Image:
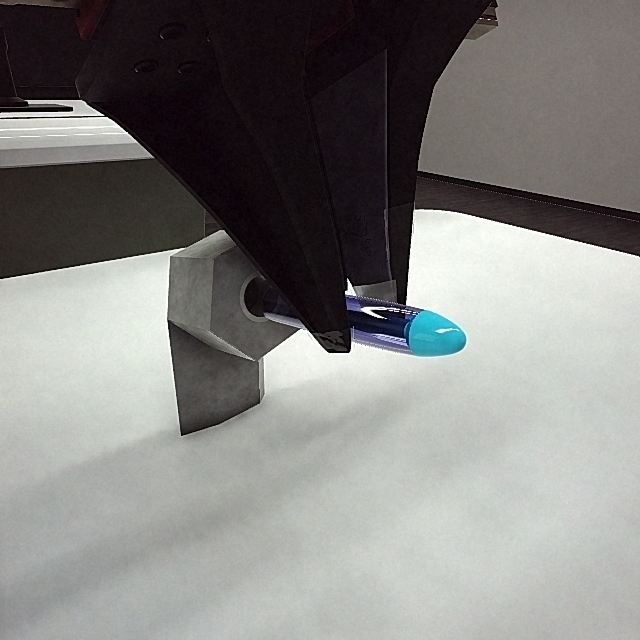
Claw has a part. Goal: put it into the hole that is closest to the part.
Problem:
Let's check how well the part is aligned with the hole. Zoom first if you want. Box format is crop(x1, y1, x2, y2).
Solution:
crop(190, 230, 350, 390)
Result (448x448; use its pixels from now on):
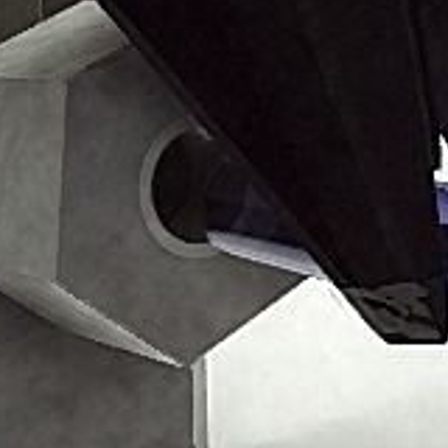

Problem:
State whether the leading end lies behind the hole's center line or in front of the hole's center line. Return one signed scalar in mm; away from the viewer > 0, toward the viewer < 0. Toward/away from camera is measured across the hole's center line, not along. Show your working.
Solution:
Leading end at (244, 203), hole at (200, 186)
Gap along the axis ≈ 3.3 mm
Pushed straight in, it lands at (226, 200)
Its miss has a component of 27.1 px away from the viewer
Scale that way ≈ 7.33 px/mm
Offset = 27.1 / 7.33 = 3.7 mm
Final answer: +3.7

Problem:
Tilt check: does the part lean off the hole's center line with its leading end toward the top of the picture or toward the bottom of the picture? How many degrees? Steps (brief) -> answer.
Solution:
Leading end at (244, 203)
10 mm back along its center line: (300, 214)
If it were straight, that would be at (302, 212)
The difference has a component of 3.1 px toward the bottom of the picture
At about 9.57 px/mm, that's 3.1 / 9.57 = 0.3 mm
Its back end leans asin(0.3 / 10) = 2° that way, so its leading end points toward the top of the picture
Final answer: 2° up

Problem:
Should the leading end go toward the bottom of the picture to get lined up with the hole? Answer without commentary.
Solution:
no
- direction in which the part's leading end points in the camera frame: [-0.65, -0.15, 0.75]
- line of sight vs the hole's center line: 36°
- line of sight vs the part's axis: 36°
